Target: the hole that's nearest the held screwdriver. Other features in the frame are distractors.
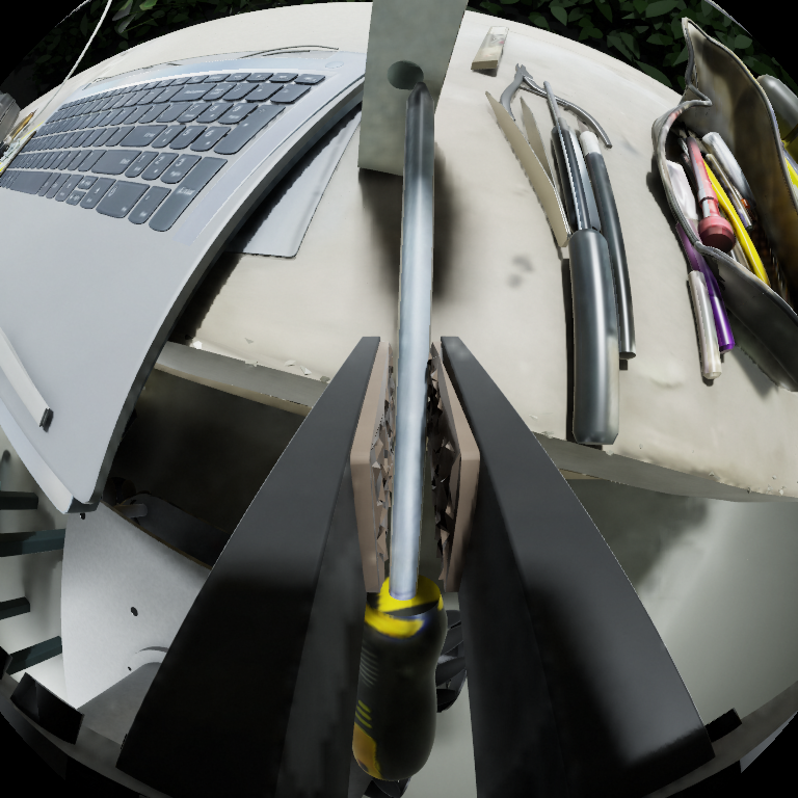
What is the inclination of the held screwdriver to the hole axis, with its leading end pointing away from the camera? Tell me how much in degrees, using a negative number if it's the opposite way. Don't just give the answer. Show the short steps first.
Leading end at (420, 82)
50 mm back along its center line: (417, 226)
If it were straight, that would be at (382, 184)
The difference has a component of 38.0 px farther from the camera
At about 2.97 px/mm, that's 38.0 / 2.97 = 12.8 mm
Its tail end leans asin(12.8 / 50) = 15° that way, so its leading end points closer to the camera
So: -15
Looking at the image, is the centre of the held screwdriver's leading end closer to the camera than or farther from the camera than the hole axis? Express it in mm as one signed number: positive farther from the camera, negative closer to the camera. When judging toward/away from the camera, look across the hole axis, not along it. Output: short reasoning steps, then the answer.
Leading end at (420, 82), hole at (405, 75)
Gap along the axis ≈ 0.9 mm
Pushed straight in, it lands at (421, 81)
Its miss has a component of 0.0 px farther from the camera
Scale that way ≈ 2.71 px/mm
Offset = 0.0 / 2.71 = 0.0 mm
So: 0.0
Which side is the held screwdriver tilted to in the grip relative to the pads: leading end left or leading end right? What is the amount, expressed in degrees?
right, 2°
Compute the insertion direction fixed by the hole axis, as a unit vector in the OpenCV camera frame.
[0.19, -0.96, 0.20]
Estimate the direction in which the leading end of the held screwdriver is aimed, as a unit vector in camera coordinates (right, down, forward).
[0.04, -0.99, -0.11]
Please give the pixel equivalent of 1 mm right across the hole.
3.4
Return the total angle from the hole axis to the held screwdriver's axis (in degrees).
20°
